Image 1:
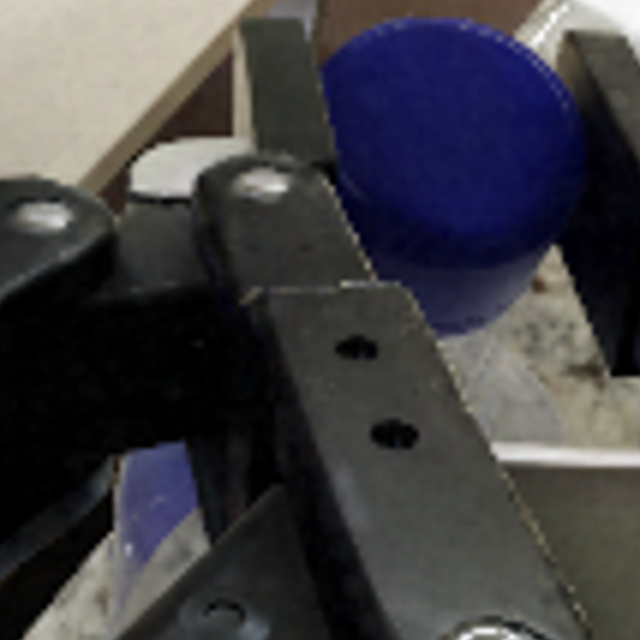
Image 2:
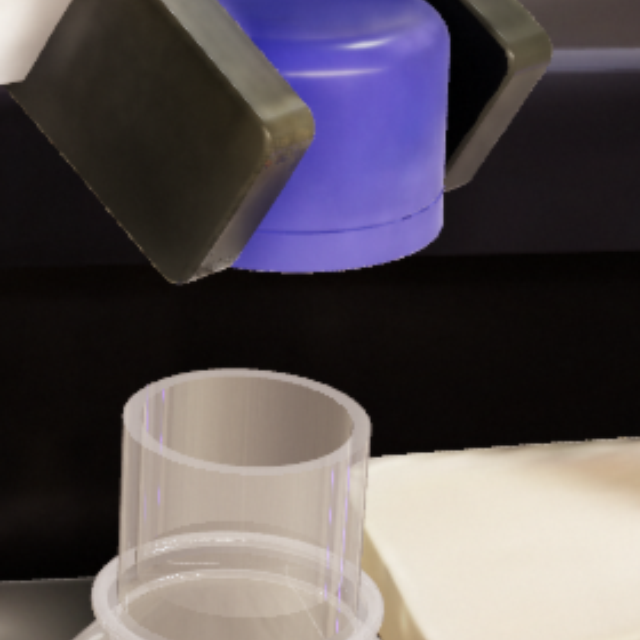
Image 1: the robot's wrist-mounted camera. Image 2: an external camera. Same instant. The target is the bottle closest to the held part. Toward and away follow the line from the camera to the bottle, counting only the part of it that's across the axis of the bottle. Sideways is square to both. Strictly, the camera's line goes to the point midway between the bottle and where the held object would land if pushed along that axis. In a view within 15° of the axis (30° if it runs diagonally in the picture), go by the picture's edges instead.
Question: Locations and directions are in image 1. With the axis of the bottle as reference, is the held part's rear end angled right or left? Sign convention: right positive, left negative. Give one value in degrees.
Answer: +1
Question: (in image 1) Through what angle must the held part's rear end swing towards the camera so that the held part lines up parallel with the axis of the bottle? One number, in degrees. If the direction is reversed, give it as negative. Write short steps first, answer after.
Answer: If it were straight, the held part would be seen about 32° from end-on
It's seen about 29° from end-on
Its rear end leans 32 - 29 = 3° towards the camera, so its bottom points away from the camera
Answer: -3
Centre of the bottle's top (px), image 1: [412, 315]
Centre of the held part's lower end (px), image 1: [412, 220]
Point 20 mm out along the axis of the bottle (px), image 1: [442, 236]
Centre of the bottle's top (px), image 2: [247, 420]
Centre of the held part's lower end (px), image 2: [292, 221]
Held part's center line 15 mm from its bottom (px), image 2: [294, 76]
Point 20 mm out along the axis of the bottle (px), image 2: [258, 237]
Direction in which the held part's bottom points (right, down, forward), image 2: [-0.02, 0.91, 0.41]
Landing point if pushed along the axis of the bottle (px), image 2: [279, 414]
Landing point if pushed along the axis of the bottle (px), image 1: [383, 304]
